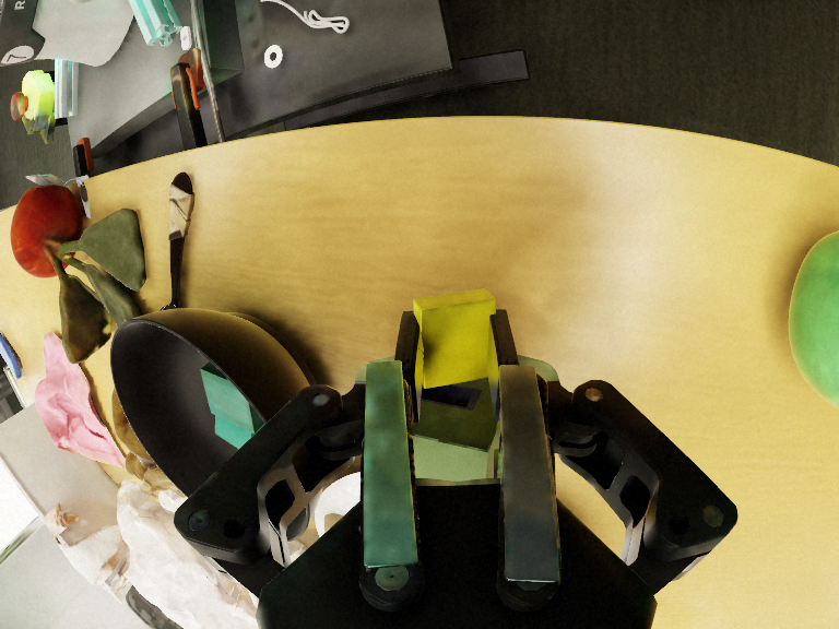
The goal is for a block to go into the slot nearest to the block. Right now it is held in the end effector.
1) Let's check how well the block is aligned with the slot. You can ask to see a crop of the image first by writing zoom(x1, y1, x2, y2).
zoom(360, 290, 580, 510)
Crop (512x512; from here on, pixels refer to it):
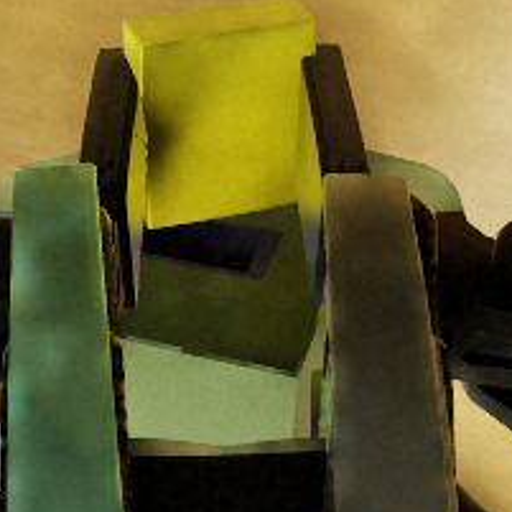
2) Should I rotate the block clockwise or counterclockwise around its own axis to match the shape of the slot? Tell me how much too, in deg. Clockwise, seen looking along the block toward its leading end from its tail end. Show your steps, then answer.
Across its leading end, its midline runs from (139, 214) to (296, 186)
Matched to the slot, that would run from (142, 187) to (300, 213)
So it's rolled about 36° counterclockwise
Answer: clockwise, 36°
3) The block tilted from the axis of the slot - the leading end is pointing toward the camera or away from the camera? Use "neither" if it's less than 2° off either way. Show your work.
Leading end at (219, 200)
30 mm back along its center line: (218, 34)
If it were straight, that would be at (221, 36)
The difference has a component of 1.9 px away from the camera
At about 2.62 px/mm, that's 1.9 / 2.62 = 0.7 mm
Its tail end leans asin(0.7 / 30) = 1° that way, so its leading end points toward the camera
Answer: neither
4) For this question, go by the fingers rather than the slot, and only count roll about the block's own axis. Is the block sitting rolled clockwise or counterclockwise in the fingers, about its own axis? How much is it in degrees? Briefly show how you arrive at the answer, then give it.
Across its leading end, its midline runs from (139, 214) to (296, 186)
Square in the fingers, that would run from (137, 200) to (302, 198)
So it's rolled about 17° counterclockwise
Answer: counterclockwise, 17°
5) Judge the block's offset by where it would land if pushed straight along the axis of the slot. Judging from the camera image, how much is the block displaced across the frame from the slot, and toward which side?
7.2 mm toward the right
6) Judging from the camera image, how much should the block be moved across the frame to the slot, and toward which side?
7.2 mm toward the left
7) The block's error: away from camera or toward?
Toward the camera.
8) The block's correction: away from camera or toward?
Away from the camera.
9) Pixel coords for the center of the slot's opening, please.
(178, 237)
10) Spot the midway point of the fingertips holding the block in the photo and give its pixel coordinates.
(219, 94)
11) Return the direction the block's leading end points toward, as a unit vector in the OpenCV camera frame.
[0.04, 0.92, 0.40]
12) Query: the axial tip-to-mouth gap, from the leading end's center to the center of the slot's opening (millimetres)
12.9 mm
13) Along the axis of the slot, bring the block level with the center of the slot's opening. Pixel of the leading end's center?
(218, 261)
